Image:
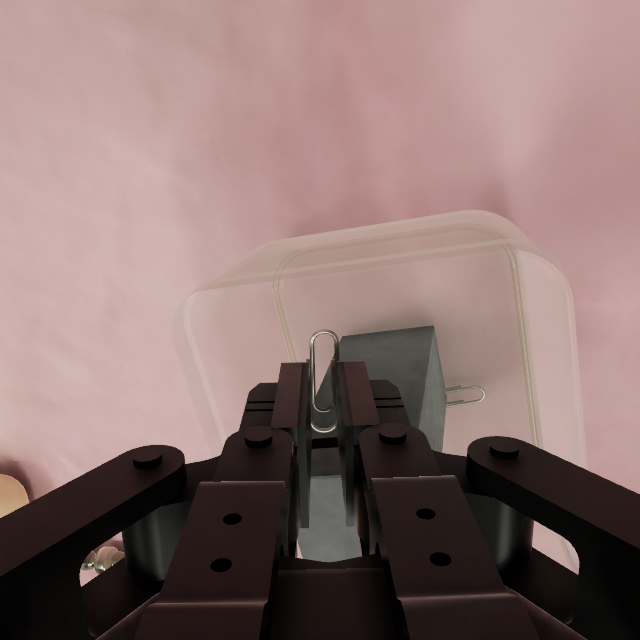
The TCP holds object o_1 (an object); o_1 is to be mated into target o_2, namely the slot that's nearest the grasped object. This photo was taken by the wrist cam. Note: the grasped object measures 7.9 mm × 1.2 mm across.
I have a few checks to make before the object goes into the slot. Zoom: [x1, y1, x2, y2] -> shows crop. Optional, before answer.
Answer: [180, 300, 400, 520]
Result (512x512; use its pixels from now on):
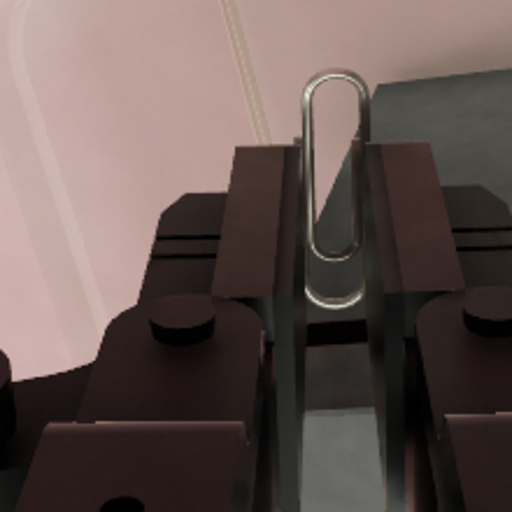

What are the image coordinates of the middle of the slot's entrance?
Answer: (347, 332)

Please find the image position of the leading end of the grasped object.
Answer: (336, 308)

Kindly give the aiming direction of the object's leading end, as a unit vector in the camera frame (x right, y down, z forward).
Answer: [0.02, 0.92, 0.39]

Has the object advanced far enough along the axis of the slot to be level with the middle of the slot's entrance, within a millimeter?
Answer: No

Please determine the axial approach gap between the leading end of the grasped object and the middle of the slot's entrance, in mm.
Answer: 6.4

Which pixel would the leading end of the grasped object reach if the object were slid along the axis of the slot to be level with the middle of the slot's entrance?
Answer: (349, 358)

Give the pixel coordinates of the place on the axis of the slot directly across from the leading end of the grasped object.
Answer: (335, 283)

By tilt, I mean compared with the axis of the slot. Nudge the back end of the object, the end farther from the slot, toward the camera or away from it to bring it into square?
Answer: Away from it

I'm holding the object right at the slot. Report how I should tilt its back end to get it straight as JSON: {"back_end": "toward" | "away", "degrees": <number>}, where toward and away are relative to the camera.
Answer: {"back_end": "away", "degrees": 3.2}

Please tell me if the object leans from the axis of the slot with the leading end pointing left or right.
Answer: Left

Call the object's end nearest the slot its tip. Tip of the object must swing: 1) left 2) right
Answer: 2

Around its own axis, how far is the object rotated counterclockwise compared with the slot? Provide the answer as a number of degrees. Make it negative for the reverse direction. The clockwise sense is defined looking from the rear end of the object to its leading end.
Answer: 15.3

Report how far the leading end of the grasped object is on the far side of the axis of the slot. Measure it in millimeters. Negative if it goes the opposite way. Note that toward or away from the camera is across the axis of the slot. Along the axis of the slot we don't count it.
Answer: -5.2

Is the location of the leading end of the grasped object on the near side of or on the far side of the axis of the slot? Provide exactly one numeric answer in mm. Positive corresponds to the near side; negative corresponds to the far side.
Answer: 5.2
